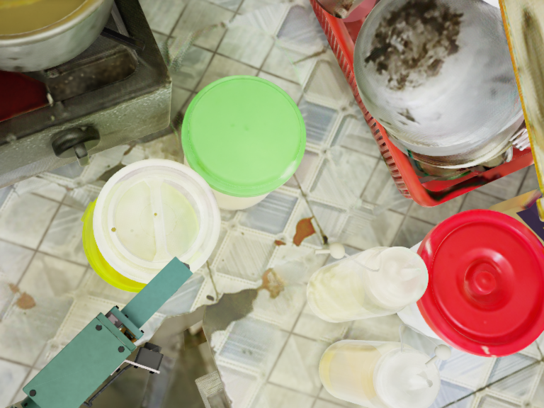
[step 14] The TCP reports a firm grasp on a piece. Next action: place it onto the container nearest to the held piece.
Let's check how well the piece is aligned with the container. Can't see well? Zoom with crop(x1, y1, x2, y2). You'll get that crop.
crop(10, 40, 280, 310)
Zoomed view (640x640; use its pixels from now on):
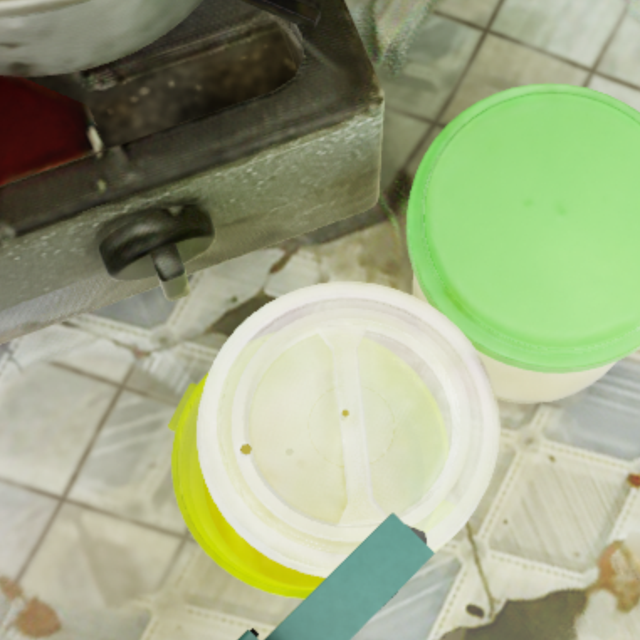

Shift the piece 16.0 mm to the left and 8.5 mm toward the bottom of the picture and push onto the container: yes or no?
No. Swing the piece's tail end 5 degrees to the left and 4 degrees toward the bottom of the picture, pivoting on its bottom. Then make that move, and push it straight on.

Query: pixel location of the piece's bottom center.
(349, 432)

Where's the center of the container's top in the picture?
(312, 459)

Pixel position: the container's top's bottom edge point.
(307, 596)

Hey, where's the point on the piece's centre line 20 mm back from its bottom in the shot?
(353, 422)

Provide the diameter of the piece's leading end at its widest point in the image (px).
299 px

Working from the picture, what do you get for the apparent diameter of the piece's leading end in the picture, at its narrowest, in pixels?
286 px

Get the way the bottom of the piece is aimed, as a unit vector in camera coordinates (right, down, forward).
[-0.24, 0.24, 0.94]

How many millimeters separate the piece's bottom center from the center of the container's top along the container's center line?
Can't tell exactly when looking along the axis: about 4 to 78 mm. A look from the side would help.

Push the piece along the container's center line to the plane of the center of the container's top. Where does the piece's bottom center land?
(349, 441)

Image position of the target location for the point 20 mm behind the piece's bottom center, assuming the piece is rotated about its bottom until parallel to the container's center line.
(349, 425)
